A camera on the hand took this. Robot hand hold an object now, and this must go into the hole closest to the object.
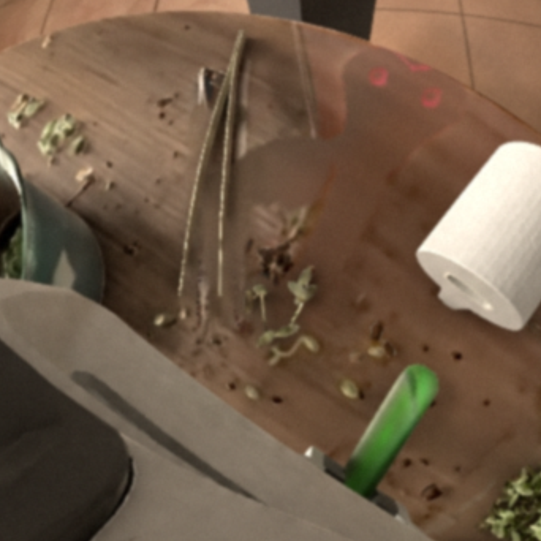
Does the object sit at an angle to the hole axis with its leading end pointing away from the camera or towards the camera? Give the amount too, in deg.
Away, 9°
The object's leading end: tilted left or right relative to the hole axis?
Left
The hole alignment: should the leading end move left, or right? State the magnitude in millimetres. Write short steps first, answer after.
Leading end at (428, 369), hole at (468, 291)
Gap along the axis ≈ 33.9 mm
Pushed straight in, it lands at (479, 298)
Its miss has a component of 13.0 px right
Scale that way ≈ 2.58 px/mm
Offset = 13.0 / 2.58 = 5.0 mm
Answer: Left, 5.0 mm
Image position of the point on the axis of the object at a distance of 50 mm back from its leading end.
(355, 481)
